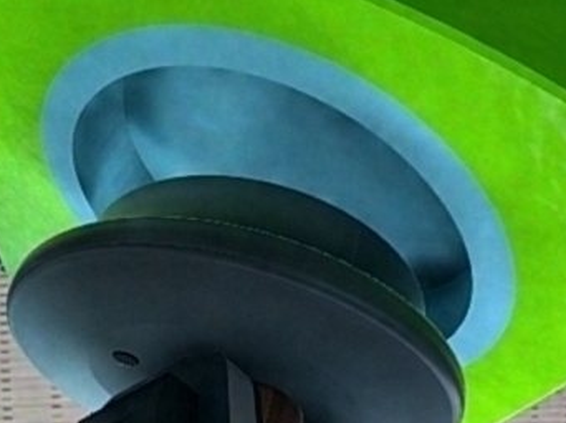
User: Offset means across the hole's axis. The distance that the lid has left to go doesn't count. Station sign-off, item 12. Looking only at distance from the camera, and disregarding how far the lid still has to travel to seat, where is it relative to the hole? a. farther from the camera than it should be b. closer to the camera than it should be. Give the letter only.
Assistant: a
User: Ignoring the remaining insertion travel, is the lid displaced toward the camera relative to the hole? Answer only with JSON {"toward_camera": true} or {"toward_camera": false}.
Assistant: {"toward_camera": false}
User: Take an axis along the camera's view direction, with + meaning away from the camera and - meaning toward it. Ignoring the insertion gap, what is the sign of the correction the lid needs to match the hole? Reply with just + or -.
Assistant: -
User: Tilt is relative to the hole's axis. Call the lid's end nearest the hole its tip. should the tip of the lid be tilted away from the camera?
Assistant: no
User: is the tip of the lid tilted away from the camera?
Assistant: yes
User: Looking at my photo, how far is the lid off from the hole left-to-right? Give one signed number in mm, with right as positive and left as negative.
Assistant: +3.0 mm
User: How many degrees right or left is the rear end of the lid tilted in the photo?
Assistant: 10° right.
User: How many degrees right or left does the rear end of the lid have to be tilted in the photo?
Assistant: 10° left.
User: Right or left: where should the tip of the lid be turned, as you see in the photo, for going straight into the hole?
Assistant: right
